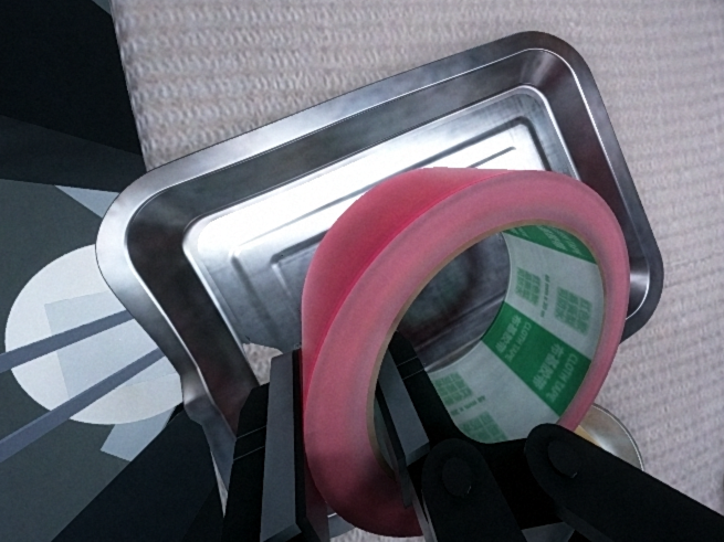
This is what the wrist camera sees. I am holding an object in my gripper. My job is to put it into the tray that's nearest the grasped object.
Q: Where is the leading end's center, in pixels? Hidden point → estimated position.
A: (436, 291)
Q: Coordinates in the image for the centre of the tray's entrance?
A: (441, 263)
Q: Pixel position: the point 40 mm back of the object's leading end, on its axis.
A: (503, 354)
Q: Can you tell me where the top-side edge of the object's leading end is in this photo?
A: (449, 166)
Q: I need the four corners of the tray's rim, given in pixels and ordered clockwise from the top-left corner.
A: (106, 215), (560, 37), (661, 295), (297, 537)
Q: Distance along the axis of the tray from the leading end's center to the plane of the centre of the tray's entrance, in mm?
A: 25.6 mm
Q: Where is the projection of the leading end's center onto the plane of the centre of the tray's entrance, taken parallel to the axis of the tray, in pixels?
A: (424, 278)
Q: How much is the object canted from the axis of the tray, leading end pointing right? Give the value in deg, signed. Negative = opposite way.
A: -13.7
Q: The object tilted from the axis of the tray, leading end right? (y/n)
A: no
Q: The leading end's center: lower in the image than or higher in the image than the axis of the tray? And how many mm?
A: lower, 7.5 mm
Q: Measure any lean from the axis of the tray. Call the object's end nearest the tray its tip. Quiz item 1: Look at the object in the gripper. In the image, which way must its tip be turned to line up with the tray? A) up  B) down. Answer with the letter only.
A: B
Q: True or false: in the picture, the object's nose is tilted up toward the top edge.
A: True
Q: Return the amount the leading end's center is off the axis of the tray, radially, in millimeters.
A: 11.7 mm
